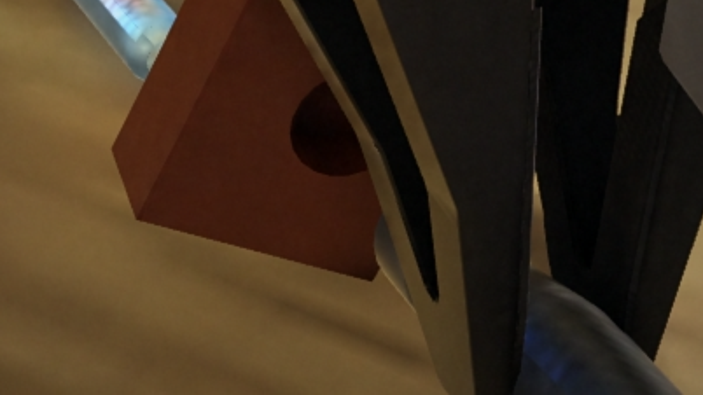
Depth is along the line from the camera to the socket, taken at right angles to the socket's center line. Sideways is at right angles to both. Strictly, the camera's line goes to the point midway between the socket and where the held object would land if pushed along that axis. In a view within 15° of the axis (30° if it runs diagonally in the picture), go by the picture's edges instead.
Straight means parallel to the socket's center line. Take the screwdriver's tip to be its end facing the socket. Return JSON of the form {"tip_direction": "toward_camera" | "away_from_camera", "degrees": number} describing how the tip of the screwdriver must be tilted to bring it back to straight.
{"tip_direction": "toward_camera", "degrees": 9}

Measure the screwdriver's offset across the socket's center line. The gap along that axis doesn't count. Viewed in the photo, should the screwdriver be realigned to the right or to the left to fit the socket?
Left

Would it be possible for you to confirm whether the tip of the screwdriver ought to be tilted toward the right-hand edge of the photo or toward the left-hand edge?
It ought to be tilted toward the right-hand edge.

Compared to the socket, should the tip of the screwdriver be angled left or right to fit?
Right.

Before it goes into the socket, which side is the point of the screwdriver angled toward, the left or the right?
It's angled toward the left.

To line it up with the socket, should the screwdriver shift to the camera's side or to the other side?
the other side

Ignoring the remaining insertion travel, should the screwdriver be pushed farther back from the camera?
Yes.

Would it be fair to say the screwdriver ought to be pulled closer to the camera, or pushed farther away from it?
pushed
